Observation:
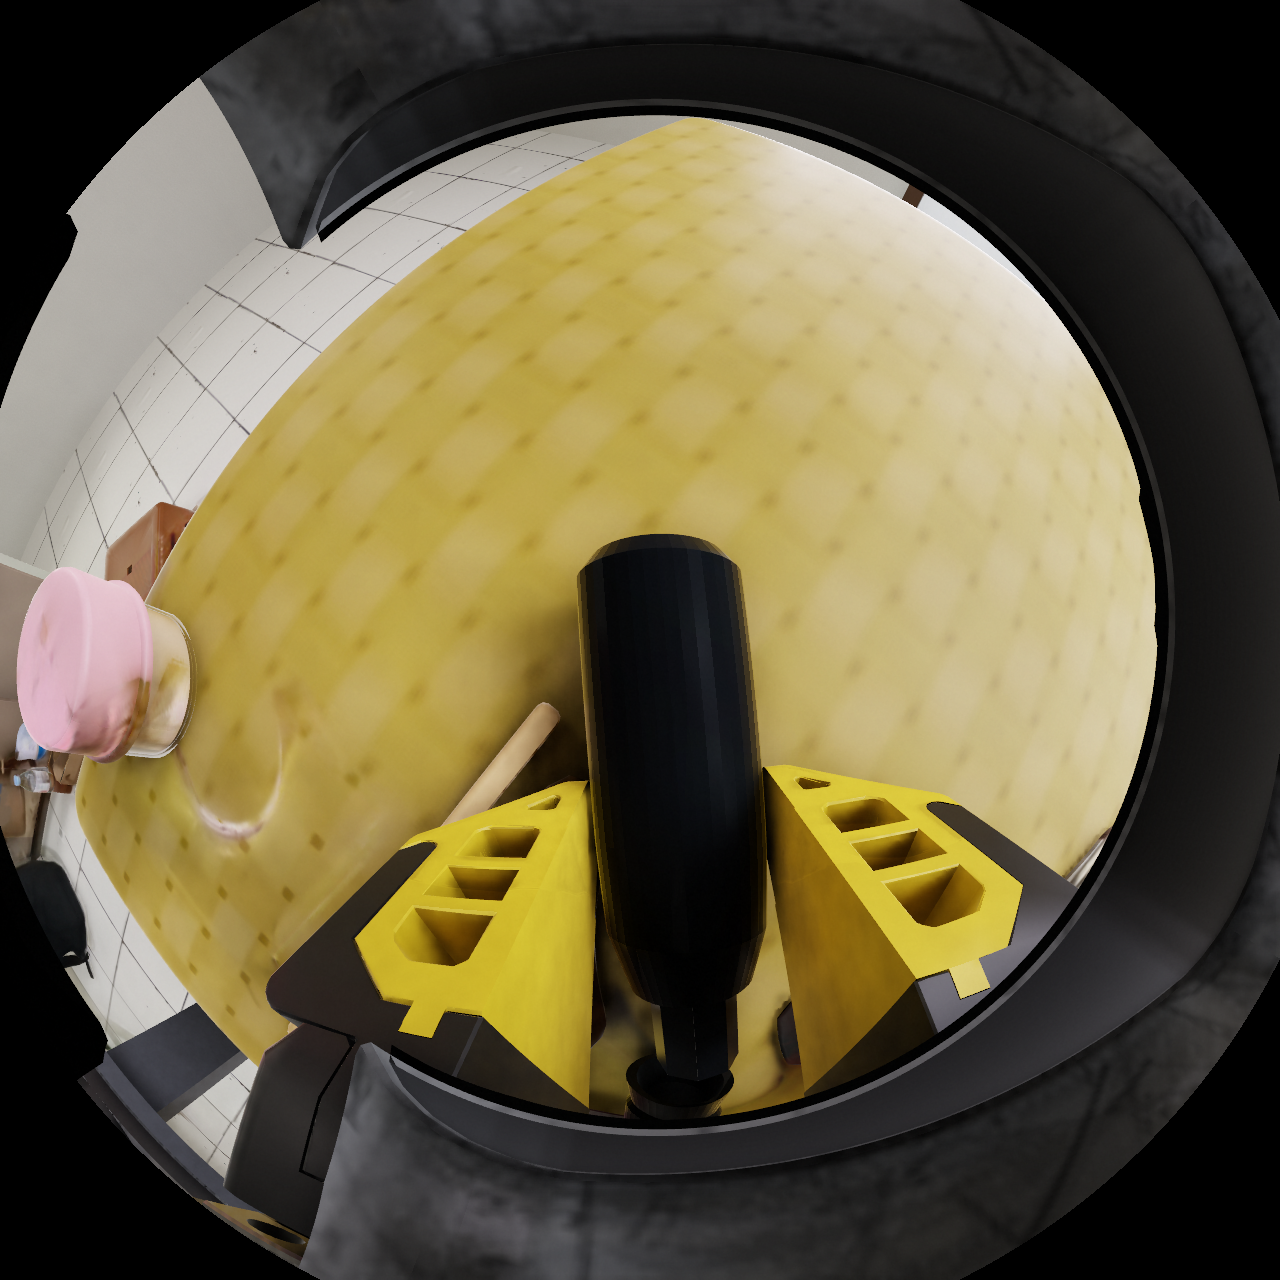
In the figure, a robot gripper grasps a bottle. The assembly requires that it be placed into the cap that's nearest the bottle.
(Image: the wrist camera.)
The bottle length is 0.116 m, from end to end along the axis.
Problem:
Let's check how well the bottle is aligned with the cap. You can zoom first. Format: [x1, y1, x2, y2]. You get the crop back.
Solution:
[500, 760, 890, 1150]
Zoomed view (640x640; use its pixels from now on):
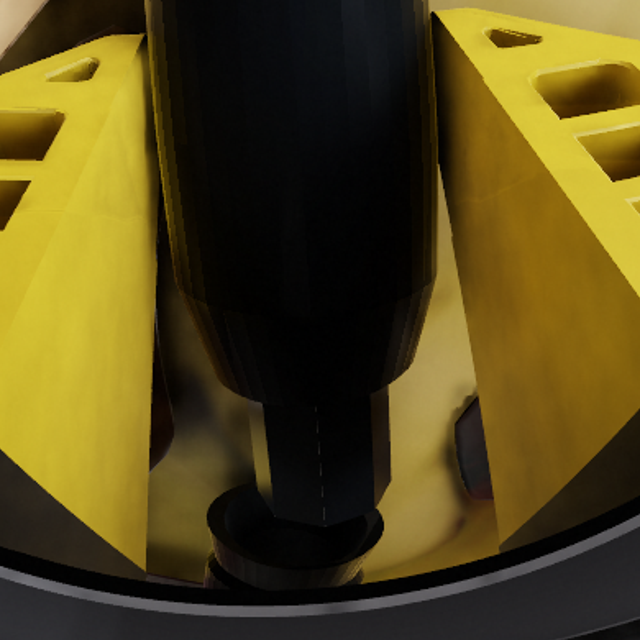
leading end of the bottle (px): (324, 487)
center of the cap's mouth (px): (296, 522)
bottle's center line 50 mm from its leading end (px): (304, 182)
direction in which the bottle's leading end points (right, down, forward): [0.08, 0.98, -0.16]
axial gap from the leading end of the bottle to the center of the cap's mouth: 9.3 mm
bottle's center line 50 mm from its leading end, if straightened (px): (378, 179)
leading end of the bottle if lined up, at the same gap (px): (305, 478)
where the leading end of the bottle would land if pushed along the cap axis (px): (314, 531)
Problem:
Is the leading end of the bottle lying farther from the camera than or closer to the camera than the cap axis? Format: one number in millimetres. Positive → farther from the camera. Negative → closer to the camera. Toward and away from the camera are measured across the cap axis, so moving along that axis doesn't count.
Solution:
-1.7
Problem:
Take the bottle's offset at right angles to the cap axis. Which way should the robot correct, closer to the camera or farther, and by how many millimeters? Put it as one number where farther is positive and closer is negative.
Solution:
+1.7 mm
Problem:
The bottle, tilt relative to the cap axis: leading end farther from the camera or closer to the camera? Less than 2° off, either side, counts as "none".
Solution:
farther
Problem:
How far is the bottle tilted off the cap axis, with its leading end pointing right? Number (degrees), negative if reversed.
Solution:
10.5
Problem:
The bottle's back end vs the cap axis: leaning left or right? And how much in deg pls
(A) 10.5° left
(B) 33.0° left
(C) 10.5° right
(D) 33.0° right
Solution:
A
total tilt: 10.9°
